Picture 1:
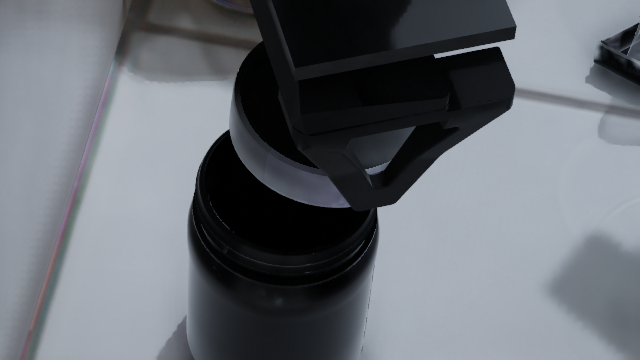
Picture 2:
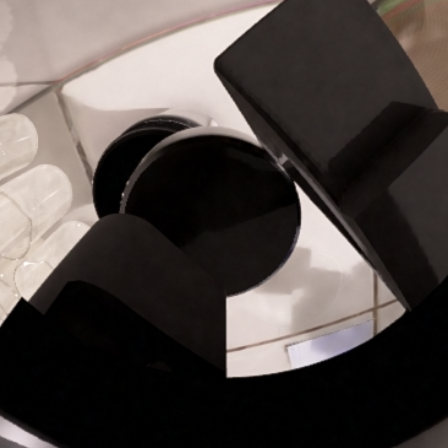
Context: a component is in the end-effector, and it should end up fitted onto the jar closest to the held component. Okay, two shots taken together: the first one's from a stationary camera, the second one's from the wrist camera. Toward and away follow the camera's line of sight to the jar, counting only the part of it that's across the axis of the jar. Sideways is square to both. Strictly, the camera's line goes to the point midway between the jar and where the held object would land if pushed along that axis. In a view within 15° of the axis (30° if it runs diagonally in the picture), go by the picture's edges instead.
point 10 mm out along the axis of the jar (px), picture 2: (149, 209)
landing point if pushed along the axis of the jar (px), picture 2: (210, 205)
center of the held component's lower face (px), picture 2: (210, 209)
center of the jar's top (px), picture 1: (287, 182)
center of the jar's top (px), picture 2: (155, 200)
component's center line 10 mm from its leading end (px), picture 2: (210, 221)
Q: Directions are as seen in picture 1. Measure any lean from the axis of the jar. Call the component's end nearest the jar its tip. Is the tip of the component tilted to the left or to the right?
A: The tip is tilted to the left.
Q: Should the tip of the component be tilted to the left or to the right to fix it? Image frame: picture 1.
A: The tip should be tilted to the right.
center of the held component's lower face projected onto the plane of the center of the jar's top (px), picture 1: (326, 137)
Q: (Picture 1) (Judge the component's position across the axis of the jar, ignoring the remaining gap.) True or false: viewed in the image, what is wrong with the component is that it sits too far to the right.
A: True
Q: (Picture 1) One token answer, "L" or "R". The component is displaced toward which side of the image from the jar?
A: R
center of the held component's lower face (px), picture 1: (327, 129)
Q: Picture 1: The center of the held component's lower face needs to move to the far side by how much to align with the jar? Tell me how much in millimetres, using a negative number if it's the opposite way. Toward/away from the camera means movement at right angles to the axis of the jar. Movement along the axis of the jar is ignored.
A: -19.8
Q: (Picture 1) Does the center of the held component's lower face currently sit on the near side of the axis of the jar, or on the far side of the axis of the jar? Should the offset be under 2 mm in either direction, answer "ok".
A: far side
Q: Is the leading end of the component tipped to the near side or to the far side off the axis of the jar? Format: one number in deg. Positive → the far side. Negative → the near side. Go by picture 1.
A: -2
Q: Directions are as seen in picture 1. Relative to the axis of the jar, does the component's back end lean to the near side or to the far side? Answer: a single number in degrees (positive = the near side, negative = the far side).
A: -2
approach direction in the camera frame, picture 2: [-0.01, -0.39, 0.92]
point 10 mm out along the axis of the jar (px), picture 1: (288, 164)
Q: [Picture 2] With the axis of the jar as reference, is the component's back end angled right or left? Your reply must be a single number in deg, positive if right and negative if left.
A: 4
